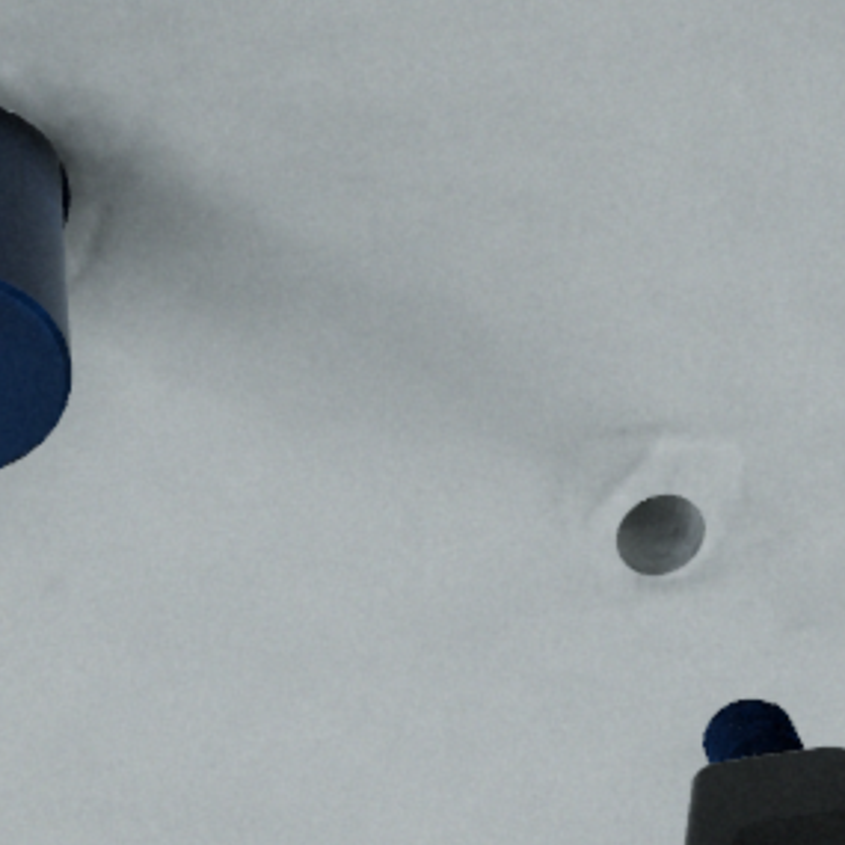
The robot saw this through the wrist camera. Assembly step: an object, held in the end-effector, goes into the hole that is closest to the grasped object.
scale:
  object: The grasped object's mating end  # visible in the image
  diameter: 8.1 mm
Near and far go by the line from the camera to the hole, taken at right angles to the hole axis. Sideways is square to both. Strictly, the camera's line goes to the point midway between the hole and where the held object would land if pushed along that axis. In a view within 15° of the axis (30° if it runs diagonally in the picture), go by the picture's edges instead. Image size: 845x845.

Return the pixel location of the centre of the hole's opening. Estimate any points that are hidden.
(661, 535)
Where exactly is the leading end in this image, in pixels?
(748, 737)
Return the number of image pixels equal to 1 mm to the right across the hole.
10.1
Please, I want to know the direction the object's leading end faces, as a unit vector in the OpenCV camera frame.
[-0.20, -0.29, 0.94]
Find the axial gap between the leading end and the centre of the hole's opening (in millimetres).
31
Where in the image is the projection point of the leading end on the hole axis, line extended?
(751, 708)
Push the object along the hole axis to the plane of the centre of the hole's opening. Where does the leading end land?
(659, 562)
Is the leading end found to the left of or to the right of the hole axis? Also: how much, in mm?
1 mm left
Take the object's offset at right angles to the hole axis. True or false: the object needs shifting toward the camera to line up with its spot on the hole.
True
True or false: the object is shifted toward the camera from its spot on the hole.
False
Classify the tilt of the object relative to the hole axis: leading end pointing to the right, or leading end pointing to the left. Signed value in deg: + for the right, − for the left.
+2
